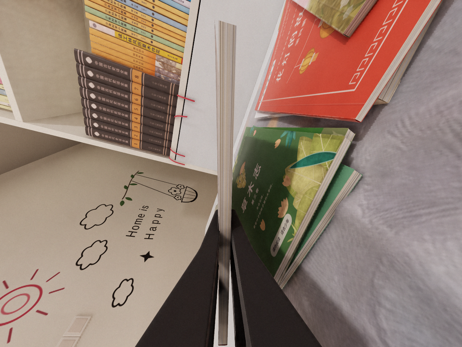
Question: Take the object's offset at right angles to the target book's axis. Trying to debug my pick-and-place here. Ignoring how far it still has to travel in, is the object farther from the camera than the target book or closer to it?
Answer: Closer
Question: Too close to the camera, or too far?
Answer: Too close.
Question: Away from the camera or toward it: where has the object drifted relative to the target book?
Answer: Toward it
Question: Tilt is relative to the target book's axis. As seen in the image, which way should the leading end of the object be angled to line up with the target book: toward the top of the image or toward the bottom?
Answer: bottom
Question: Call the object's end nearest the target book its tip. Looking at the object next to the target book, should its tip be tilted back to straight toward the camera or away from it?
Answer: Its tip should be tilted back away from the camera.
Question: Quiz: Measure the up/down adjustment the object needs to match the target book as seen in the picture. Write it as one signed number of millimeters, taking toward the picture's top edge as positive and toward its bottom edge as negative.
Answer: -13.4 mm
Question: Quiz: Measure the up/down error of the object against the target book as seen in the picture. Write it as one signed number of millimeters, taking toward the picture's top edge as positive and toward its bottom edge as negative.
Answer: +13.4 mm
